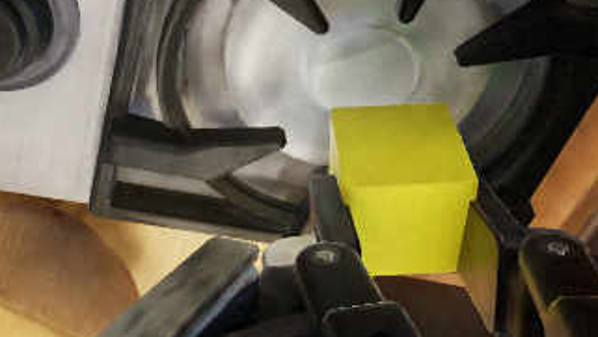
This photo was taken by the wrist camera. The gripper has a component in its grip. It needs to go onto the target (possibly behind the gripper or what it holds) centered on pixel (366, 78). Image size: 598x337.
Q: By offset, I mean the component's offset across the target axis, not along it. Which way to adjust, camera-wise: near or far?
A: Near.
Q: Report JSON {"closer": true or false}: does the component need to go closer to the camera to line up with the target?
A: {"closer": true}
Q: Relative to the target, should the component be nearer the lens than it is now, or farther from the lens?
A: Nearer
